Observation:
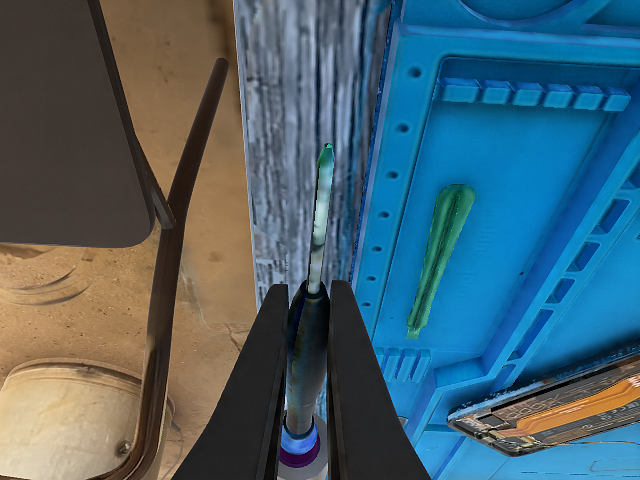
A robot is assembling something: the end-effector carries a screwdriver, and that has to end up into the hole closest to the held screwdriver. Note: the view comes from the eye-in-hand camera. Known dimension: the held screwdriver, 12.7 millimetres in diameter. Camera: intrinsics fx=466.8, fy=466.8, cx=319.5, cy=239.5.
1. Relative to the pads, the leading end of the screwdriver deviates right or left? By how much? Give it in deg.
2 deg left
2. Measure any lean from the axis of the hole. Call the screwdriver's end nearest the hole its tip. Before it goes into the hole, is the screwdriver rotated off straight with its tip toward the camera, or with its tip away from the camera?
It's rotated with its tip away from the camera.
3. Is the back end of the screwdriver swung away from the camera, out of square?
No
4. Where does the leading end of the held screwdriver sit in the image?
(297, 434)
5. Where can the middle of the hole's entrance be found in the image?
(296, 442)
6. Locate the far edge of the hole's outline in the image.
(298, 422)
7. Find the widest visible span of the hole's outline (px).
42
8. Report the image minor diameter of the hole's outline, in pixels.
41
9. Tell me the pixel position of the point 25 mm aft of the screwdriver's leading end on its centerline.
(300, 406)
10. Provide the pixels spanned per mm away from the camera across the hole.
3.0
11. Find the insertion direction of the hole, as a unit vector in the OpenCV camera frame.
[-0.08, 0.70, 0.71]
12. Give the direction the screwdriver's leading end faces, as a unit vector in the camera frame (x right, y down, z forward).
[-0.07, 0.64, 0.77]
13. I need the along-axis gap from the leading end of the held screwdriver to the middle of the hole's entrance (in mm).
7.6
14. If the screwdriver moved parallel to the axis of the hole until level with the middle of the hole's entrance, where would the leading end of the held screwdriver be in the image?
(296, 443)
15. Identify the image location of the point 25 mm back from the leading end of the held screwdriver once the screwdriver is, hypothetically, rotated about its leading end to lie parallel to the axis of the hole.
(301, 399)
